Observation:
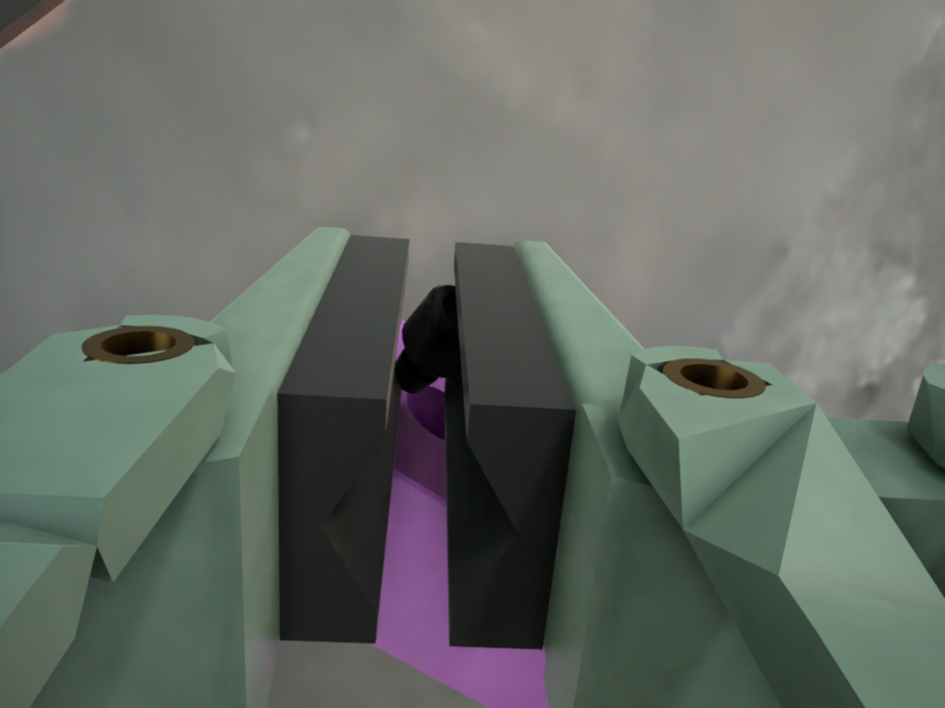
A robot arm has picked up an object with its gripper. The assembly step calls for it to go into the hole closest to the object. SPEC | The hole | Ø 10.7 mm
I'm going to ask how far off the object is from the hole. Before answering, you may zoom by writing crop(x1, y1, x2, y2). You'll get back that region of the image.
crop(280, 220, 540, 480)
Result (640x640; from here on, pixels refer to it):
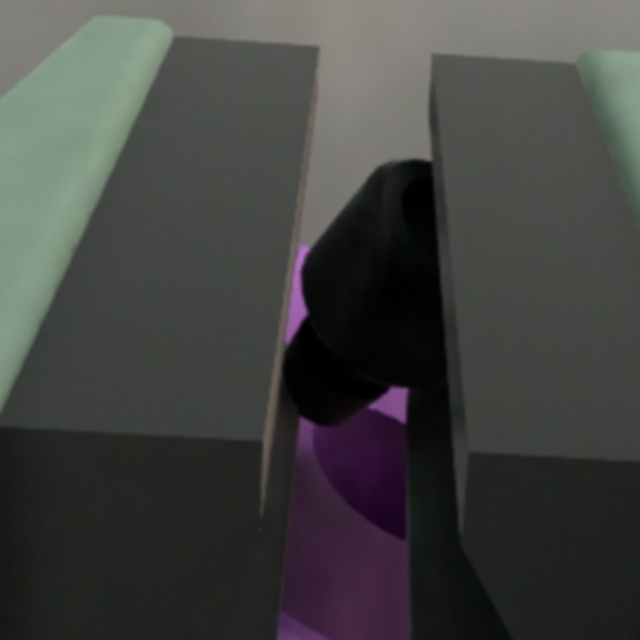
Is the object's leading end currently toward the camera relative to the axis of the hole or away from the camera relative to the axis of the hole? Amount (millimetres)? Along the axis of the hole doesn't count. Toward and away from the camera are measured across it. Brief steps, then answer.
Leading end at (312, 393), hole at (393, 474)
Gap along the axis ≈ 3.3 mm
Pushed straight in, it lands at (281, 433)
Its miss has a component of 37.7 px toward the camera
Scale that way ≈ 9.65 px/mm
Offset = 37.7 / 9.65 = 3.9 mm
So: toward, 3.9 mm
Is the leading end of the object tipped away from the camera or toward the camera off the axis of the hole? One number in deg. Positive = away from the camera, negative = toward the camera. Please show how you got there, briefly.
Leading end at (312, 393)
10 mm back along its center line: (410, 280)
If it were straight, that would be at (413, 261)
The difference has a component of 14.0 px toward the camera
At about 8.78 px/mm, that's 14.0 / 8.78 = 1.6 mm
Its back end leans asin(1.6 / 10) = 9° that way, so its leading end points away from the camera
So: 9
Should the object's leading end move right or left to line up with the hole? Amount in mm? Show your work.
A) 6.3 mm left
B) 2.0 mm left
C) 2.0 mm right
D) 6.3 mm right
Leading end at (312, 393), hole at (393, 474)
Gap along the axis ≈ 3.3 mm
Pushed straight in, it lands at (281, 433)
Its miss has a component of 112.9 px left
Scale that way ≈ 18.0 px/mm
Offset = 112.9 / 18.0 = 6.3 mm
So: D
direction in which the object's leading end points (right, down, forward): [-0.55, 0.59, 0.59]
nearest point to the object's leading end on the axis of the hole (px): (424, 435)
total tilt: 10 deg
